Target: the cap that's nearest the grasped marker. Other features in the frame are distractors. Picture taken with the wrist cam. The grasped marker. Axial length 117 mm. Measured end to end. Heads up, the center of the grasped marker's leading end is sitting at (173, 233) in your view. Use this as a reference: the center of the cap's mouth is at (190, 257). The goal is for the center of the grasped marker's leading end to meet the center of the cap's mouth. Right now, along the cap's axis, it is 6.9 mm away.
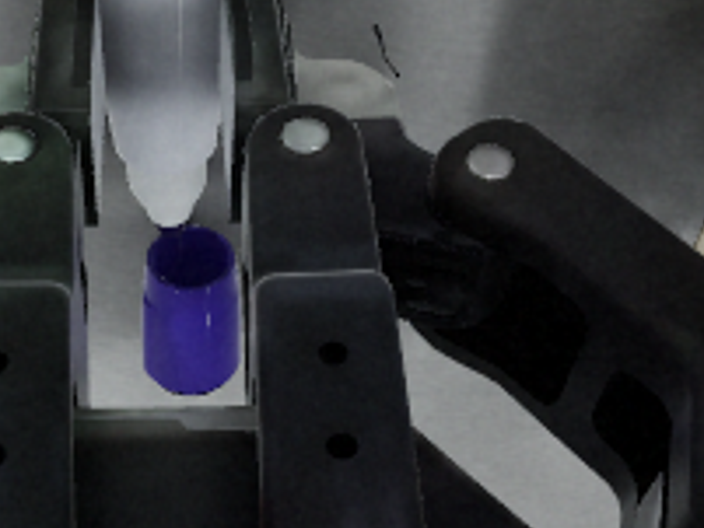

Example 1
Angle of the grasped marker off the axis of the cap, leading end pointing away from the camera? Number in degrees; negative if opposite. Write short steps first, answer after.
Leading end at (173, 233)
30 mm back along its center line: (166, 104)
If it were straight, that would be at (169, 101)
The difference has a component of 3.3 px nearer to the camera
At about 4.75 px/mm, that's 3.3 / 4.75 = 0.7 mm
Its rear end leans asin(0.7 / 30) = 1° that way, so its leading end points further from the camera
Answer: 1
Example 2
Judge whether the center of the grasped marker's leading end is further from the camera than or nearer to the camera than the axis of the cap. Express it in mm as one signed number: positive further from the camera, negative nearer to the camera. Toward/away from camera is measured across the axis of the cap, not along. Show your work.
Leading end at (173, 233), cap at (190, 257)
Gap along the axis ≈ 6.9 mm
Pushed straight in, it lands at (173, 258)
Its miss has a component of 1.1 px nearer to the camera
Scale that way ≈ 4.61 px/mm
Offset = 1.1 / 4.61 = 0.2 mm
Answer: -0.2
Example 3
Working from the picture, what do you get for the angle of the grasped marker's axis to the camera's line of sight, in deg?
38
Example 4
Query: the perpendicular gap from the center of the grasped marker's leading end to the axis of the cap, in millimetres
2.8
